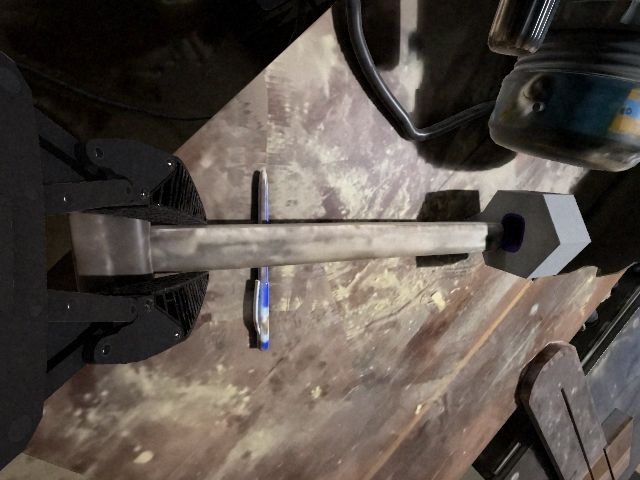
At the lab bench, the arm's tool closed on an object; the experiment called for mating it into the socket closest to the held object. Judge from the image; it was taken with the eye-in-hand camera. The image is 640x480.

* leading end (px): (495, 236)
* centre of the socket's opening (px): (511, 232)
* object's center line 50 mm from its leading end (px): (453, 238)
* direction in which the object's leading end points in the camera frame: [0.91, -0.04, 0.41]
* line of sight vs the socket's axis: 36.7°
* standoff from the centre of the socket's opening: 3.5 mm
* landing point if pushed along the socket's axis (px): (498, 236)
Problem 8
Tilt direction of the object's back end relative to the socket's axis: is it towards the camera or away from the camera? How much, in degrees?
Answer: towards, 1.2°
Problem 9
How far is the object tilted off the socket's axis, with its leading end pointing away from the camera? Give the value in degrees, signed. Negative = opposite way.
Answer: 1.2
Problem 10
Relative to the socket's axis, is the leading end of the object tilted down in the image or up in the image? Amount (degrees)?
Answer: down, 0.7°
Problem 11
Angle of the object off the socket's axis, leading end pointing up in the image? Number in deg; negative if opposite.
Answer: -0.7
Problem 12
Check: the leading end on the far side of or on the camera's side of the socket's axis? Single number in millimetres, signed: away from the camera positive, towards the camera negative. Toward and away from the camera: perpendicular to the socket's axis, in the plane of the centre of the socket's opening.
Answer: 13.0
